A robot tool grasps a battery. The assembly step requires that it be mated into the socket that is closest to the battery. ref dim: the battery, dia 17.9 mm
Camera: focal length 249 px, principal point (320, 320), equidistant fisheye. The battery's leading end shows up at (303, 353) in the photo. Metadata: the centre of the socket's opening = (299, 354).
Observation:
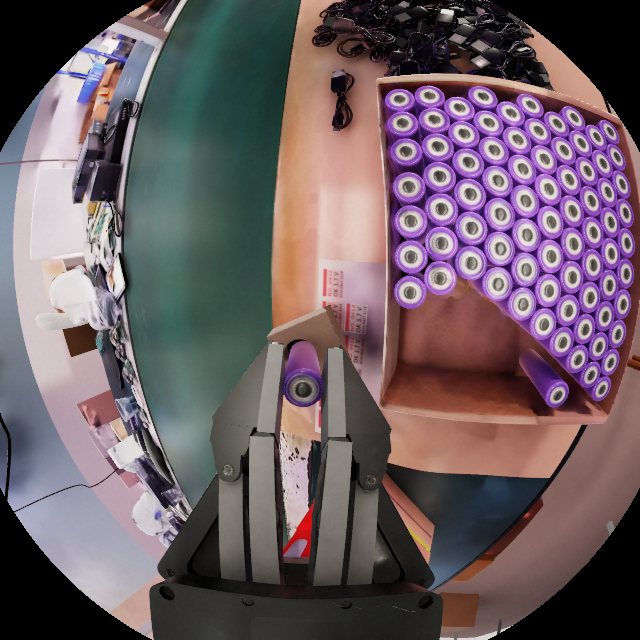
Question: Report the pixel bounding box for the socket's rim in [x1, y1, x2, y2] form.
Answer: [284, 339, 314, 369]
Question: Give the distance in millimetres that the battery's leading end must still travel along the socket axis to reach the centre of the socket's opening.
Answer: Hard to tell when looking along the axis: roughly 0 to 11 mm. A side view would help.
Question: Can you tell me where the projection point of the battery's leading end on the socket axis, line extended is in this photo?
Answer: (299, 356)
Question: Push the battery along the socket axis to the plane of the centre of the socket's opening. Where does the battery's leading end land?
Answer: (303, 351)
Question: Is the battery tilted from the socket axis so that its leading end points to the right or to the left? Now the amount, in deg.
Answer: left, 0.2 degrees
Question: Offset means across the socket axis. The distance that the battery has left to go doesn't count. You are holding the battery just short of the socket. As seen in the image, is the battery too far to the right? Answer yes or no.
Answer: Yes
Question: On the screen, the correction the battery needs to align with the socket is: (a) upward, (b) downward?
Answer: (b) downward
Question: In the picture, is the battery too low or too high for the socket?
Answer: It's too high in the picture.
